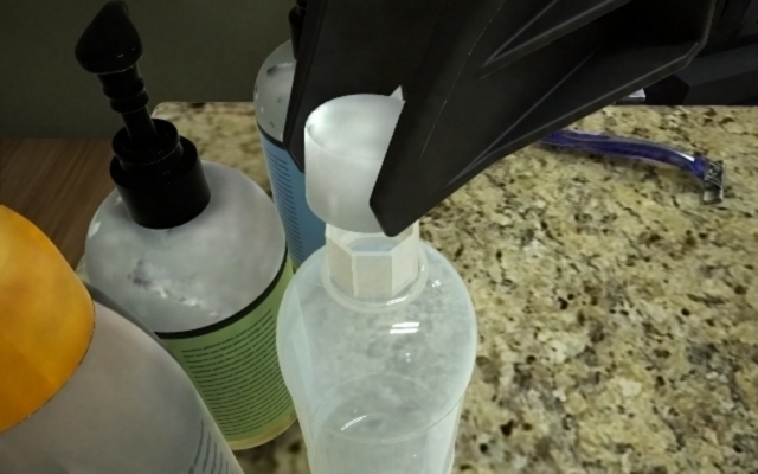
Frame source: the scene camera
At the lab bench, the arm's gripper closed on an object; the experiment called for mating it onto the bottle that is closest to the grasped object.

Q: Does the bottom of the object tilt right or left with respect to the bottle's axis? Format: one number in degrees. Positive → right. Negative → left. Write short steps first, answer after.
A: Bottom at x=367, y=194
10 mm back along its center line: x=369, y=158
If it were straight, that would be at x=366, y=162
The difference has a component of 3.1 px right
At about 4.47 px/mm, that's 3.1 / 4.47 = 0.7 mm
Its top leans asin(0.7 / 10) = 4° that way, so its bottom points left
Answer: -4
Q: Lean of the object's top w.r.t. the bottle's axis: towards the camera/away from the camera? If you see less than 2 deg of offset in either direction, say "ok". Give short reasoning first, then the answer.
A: If it were straight, the object would be seen about 46° from end-on
It's seen about 54° from end-on
Its top leans 54 - 46 = 8° away from the camera, so its bottom points towards the camera
Answer: Away
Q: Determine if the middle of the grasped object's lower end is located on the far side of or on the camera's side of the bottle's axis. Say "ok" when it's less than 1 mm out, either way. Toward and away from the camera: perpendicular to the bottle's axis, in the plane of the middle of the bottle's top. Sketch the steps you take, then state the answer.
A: Bottom at x=367, y=194, bottle at x=372, y=220
Gap along the axis ≈ 4.4 mm
Pushed straight on, it lands at x=368, y=208
Its miss has a component of 13.0 px away from the camera
Scale that way ≈ 3.01 px/mm
Offset = 13.0 / 3.01 = 4.3 mm
Answer: Far side
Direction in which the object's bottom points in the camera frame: [-0.05, 0.77, 0.64]
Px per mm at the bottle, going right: 4.2
